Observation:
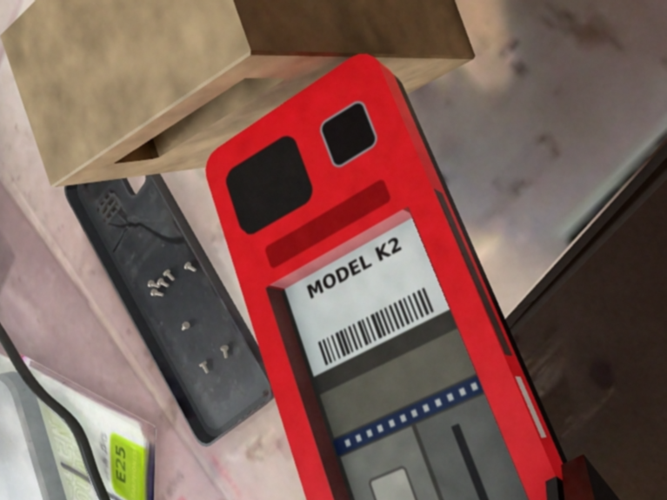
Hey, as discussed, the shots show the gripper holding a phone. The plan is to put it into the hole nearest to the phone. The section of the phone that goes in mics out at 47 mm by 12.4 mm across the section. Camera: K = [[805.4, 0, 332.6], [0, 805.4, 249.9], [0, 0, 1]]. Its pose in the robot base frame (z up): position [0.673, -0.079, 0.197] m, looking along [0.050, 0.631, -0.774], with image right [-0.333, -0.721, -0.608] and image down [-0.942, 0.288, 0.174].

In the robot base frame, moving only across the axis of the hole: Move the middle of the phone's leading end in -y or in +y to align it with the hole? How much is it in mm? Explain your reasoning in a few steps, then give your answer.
Move right ≈ -21.9 mm, along [0.00, -0.74, -0.67]
Move away from the camera ≈ 2.2 mm, along [0.00, 0.67, -0.74]
y: -21.9 × -0.74 + 2.2 × 0.67 = 17.7 mm
Answer: +y, 17.7 mm

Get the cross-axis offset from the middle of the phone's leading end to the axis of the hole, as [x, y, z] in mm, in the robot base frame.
[0.0, 17.7, 13.0]

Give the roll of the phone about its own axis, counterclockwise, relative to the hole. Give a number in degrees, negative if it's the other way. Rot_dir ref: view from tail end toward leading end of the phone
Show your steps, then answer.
Across its leading end, its midline runs from (222,163) to (378,59)
Matched to the hole, that would run from (238,167) to (363,51)
So it's rolled about 14° clockwise
Answer: -14

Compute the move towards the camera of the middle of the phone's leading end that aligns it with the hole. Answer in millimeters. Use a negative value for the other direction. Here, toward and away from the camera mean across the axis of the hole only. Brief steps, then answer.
Leading end at (296,113), hole at (195,123)
Gap along the axis ≈ 5.9 mm
Pushed straight in, it lands at (288,89)
Its miss has a component of 2.5 px towards the camera
Scale that way ≈ 1.15 px/mm
Offset = 2.5 / 1.15 = 2.2 mm
Answer: -2.2

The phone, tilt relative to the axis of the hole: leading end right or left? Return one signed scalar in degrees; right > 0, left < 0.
0

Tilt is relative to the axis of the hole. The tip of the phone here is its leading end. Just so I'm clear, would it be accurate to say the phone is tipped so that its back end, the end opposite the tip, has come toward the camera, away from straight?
Yes

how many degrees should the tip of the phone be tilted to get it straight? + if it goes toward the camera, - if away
+18°

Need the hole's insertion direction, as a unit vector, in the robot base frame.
[1.00, 0.00, 0.00]

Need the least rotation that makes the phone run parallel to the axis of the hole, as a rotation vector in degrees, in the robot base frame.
[0, -14, -12]
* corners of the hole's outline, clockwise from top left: (113,163), (244,78), (288,77), (156,158)
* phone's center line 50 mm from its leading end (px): (372,318)
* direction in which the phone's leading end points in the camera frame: [-0.32, -0.88, 0.36]
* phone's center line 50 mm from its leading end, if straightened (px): (372,327)
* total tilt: 18°
